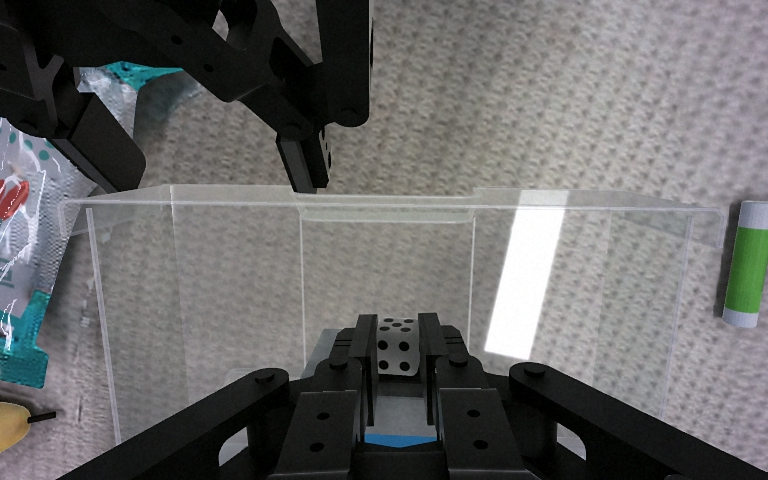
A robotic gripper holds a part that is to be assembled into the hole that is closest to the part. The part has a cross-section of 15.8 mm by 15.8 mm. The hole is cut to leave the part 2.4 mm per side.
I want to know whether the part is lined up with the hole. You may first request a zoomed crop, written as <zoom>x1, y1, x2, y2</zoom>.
<zoom>310, 300, 450, 440</zoom>
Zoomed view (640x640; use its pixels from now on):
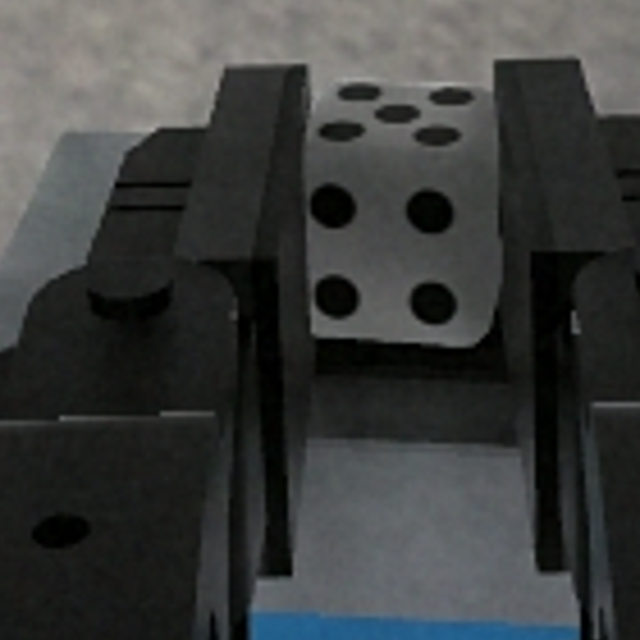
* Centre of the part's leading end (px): (403, 299)
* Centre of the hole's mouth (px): (423, 304)
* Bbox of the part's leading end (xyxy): [287, 248, 511, 357]
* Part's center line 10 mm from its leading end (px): (399, 182)
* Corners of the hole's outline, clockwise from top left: (309, 243), (540, 252), (554, 373), (292, 362)
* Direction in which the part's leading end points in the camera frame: [0.04, 0.98, 0.21]
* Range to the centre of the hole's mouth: 16.9 cm
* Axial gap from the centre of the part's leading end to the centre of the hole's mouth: 4.4 mm
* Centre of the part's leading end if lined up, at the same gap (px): (425, 255)
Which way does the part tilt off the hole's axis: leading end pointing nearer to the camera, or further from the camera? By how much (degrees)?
1° further
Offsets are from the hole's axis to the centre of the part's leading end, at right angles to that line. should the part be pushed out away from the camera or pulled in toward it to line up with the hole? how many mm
pushed out away from the camera, 7.7 mm
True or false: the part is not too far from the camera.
True
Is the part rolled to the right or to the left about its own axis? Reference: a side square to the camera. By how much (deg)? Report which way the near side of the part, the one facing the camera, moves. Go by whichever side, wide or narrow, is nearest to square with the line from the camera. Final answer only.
11° left
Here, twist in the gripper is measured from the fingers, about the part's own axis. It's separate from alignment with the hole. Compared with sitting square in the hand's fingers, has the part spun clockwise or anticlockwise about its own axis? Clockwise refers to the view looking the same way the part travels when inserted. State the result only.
Clockwise
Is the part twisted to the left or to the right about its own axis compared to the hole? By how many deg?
9° left
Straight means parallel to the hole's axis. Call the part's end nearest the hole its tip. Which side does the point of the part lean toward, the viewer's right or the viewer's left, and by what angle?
The viewer's right, 3°
